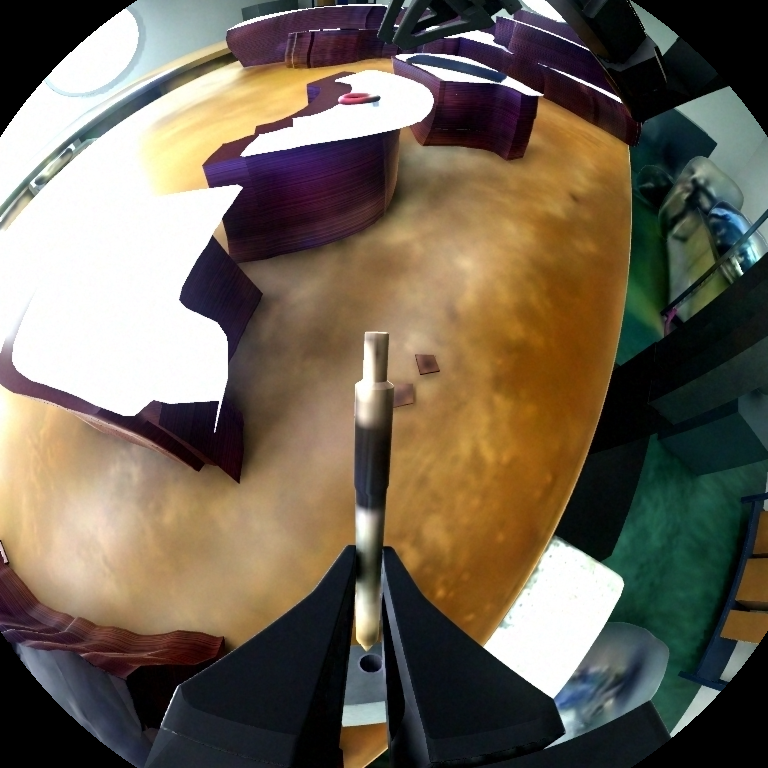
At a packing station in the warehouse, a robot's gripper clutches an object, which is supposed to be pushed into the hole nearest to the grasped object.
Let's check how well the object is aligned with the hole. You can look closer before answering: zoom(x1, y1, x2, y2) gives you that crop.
zoom(320, 620, 420, 720)
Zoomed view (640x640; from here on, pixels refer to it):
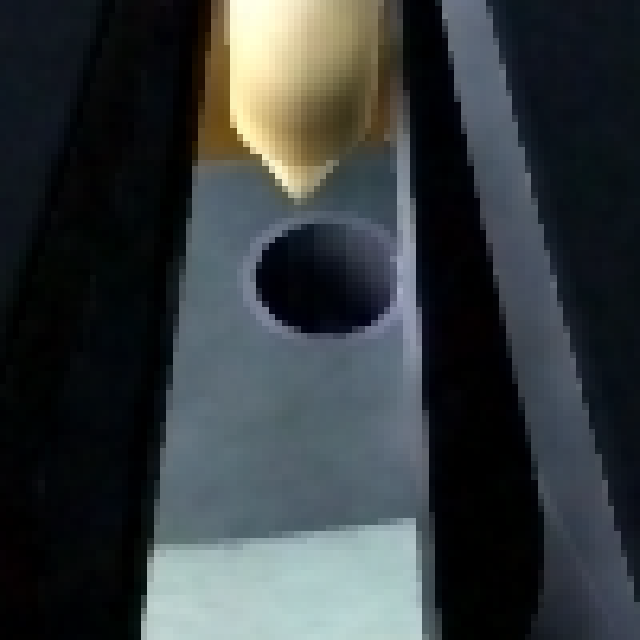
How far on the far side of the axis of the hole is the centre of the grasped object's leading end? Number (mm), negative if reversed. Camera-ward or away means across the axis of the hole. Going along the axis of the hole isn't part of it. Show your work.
Leading end at (299,195), hole at (327,278)
Gap along the axis ≈ 2.5 mm
Pushed straight in, it lands at (299,210)
Its miss has a component of 67.7 px farther from the camera
Scale that way ≈ 10.94 px/mm
Offset = 67.7 / 10.94 = 6.2 mm
Answer: 6.2
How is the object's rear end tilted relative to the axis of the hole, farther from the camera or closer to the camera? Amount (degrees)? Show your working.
If it were straight, the object would be seen about 29° from end-on
It's seen about 28° from end-on
Its rear end leans 29 - 28 = 1° closer to the camera, so its leading end points farther from the camera
Answer: 1 degree closer
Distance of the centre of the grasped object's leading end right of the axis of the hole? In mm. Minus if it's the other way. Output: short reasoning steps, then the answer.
Leading end at (299,195), hole at (327,278)
Gap along the axis ≈ 2.5 mm
Pushed straight in, it lands at (299,210)
Its miss has a component of 27.2 px left
Scale that way ≈ 14.0 px/mm
Offset = 27.2 / 14.0 = 1.9 mm
Answer: -1.9
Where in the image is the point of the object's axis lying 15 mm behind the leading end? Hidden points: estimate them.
(301,99)
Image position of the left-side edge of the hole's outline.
(253,276)
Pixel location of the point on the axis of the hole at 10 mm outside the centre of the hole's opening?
(327,220)
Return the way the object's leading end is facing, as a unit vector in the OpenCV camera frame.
[-0.04, 0.97, 0.22]
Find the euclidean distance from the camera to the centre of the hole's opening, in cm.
16.2 cm
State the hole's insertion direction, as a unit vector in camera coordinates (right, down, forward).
[-0.03, 0.97, 0.22]
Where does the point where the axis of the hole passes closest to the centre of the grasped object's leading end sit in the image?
(327,264)
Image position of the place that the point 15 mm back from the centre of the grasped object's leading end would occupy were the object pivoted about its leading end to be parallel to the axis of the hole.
(299,99)
